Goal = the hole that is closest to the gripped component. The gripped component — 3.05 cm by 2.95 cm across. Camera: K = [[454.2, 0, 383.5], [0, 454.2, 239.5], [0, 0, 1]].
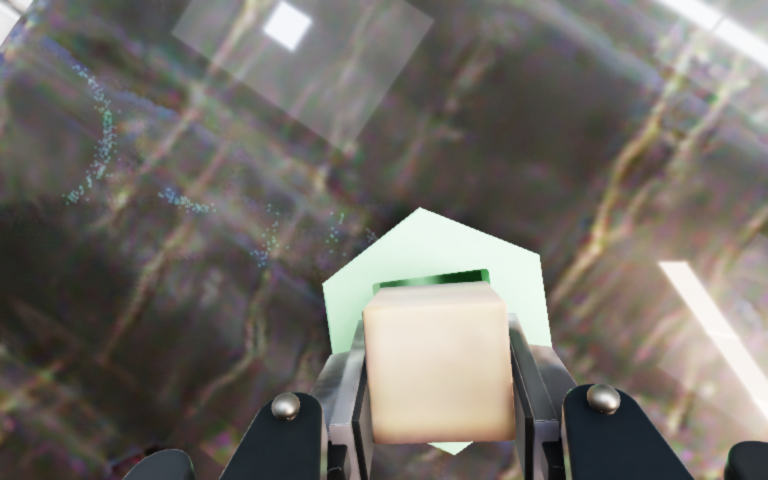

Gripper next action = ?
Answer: Roll the gripped component 4° counterclockwise, as seen from its back end. Then slide it straight in.

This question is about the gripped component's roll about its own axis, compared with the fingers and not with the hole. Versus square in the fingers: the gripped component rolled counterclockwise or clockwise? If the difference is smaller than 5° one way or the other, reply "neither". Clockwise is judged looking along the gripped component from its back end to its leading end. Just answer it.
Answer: neither
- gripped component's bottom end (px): [436, 335]
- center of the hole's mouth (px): [437, 332]
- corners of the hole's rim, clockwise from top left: [371, 283], [488, 268], [504, 381], [387, 394]
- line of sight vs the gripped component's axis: 14°
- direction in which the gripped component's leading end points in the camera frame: [0.11, -0.03, 0.99]
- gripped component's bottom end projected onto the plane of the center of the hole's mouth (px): [436, 333]
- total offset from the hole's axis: 0.4 mm
